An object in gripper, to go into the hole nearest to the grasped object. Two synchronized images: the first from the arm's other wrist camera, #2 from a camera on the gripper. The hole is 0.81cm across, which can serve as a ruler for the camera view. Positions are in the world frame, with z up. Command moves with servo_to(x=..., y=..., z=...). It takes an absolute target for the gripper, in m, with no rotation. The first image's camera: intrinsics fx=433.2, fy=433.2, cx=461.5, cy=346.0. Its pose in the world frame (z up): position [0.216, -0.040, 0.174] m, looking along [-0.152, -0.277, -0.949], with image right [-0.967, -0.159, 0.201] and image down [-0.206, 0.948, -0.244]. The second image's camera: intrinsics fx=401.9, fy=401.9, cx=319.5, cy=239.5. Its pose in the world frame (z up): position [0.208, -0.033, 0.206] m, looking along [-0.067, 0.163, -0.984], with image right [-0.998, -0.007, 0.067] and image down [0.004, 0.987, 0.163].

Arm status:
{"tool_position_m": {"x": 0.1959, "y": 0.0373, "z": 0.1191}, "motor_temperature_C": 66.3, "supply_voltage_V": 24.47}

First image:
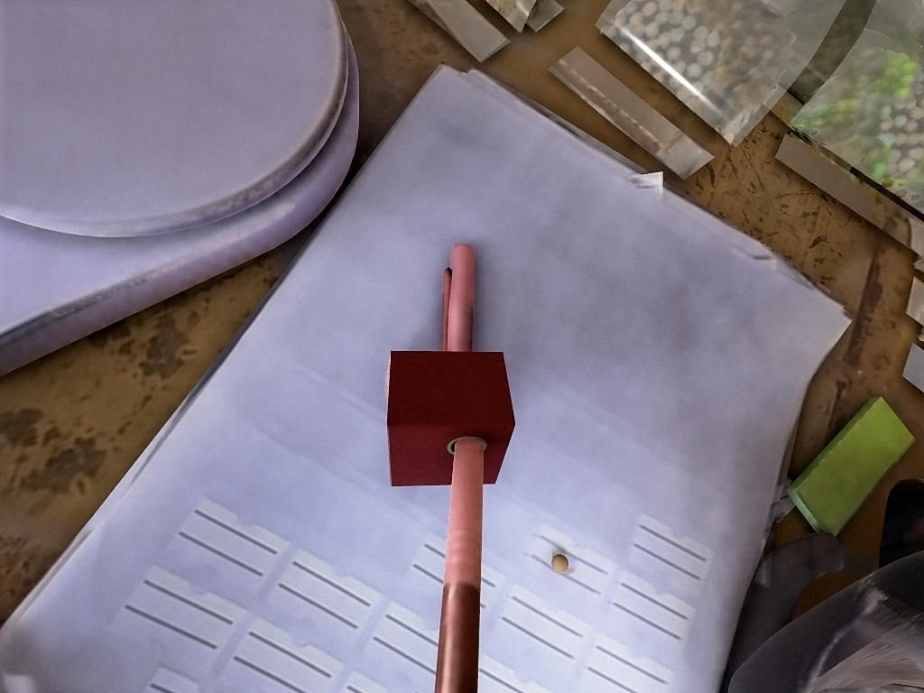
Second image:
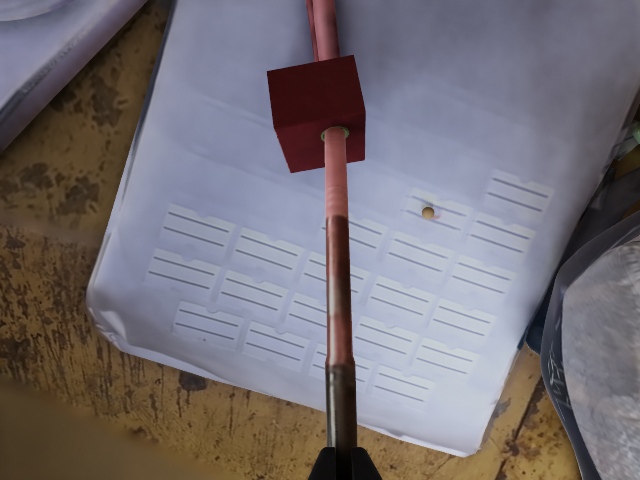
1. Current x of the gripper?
0.1959
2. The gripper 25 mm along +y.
servo_to(x=0.1959, y=0.0623, z=0.1191)
